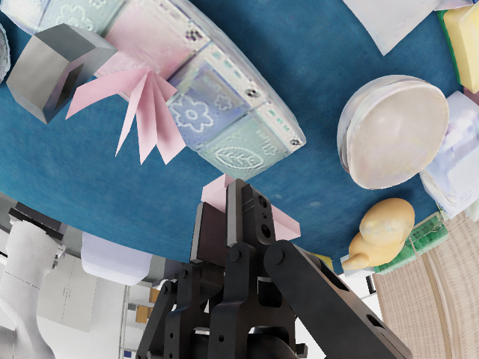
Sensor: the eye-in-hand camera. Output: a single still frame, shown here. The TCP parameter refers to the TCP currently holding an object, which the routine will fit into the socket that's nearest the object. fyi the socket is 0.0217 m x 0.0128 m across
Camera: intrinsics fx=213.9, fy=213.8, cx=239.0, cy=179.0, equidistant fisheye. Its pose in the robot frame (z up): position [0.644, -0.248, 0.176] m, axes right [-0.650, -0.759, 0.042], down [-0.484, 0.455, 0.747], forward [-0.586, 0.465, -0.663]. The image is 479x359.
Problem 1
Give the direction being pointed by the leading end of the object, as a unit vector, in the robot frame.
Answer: [1.00, 0.05, -0.02]
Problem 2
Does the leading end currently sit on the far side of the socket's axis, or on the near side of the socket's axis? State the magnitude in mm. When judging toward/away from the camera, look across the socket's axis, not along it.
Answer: 1.6 mm to the near side
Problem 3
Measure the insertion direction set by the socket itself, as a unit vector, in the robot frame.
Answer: [1.00, 0.00, 0.00]
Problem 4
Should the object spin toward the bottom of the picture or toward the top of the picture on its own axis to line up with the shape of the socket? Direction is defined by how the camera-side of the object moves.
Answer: Up
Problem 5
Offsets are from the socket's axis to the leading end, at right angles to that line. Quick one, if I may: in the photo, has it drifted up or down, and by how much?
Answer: Down, 0.7 mm
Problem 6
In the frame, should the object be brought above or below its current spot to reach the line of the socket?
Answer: Above
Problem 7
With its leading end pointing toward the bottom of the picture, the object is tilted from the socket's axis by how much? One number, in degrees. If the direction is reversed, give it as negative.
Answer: 1
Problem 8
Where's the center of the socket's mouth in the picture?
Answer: (68, 85)
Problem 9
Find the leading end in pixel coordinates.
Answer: (212, 187)
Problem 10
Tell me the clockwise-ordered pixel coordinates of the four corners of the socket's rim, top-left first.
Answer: (69, 72), (85, 61), (68, 96), (54, 110)
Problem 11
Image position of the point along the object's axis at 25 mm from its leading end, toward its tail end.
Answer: (244, 206)
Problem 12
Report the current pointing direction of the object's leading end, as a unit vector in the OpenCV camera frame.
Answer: [-0.69, -0.48, -0.55]
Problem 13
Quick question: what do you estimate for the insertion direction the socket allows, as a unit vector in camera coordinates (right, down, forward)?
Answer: [-0.65, -0.48, -0.59]
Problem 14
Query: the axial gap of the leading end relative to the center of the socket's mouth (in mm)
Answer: 87.8
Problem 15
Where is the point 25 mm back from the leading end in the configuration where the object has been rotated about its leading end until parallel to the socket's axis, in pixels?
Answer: (242, 206)
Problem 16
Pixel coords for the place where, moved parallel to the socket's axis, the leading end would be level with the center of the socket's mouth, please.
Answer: (67, 86)
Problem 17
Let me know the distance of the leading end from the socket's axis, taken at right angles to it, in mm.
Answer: 1.7
